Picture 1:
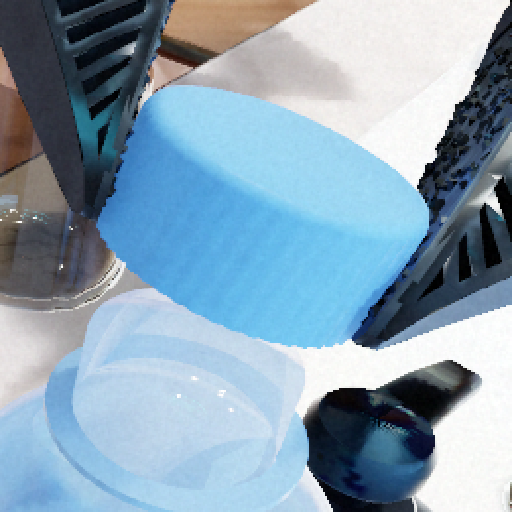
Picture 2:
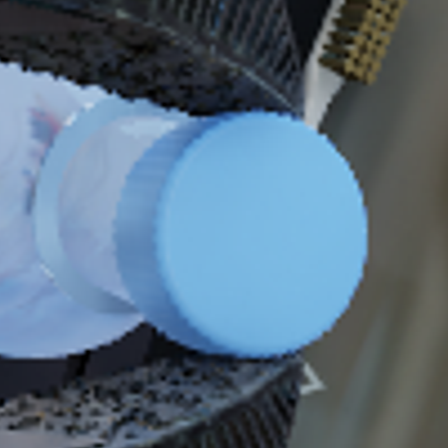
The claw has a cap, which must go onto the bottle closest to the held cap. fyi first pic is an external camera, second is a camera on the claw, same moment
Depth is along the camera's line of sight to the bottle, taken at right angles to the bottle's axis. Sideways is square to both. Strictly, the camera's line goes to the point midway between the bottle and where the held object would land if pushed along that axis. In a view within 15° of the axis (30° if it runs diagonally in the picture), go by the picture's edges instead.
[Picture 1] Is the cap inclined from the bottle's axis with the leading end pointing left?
yes

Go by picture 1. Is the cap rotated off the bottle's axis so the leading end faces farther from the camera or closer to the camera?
closer
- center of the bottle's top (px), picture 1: [193, 351]
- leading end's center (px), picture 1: [224, 260]
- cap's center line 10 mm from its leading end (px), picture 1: [270, 181]
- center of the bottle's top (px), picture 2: [170, 218]
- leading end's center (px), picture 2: [219, 234]
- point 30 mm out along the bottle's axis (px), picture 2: [297, 263]
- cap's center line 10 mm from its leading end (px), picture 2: [253, 234]
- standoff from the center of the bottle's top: 13 mm
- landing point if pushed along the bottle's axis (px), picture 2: [168, 216]
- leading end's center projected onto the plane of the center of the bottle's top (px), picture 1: [196, 349]
